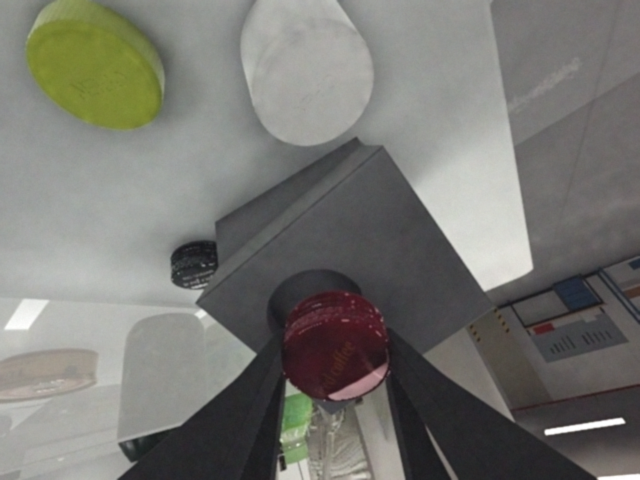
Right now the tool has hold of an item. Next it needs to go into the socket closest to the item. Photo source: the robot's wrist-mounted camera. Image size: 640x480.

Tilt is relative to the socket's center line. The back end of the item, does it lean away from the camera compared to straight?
Yes
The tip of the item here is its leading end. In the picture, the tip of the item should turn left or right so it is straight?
left
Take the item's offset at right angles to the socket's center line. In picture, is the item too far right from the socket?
Yes
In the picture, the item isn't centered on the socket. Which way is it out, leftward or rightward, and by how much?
Rightward, 6.0 mm
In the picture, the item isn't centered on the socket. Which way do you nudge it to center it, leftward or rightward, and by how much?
Leftward, 6.0 mm
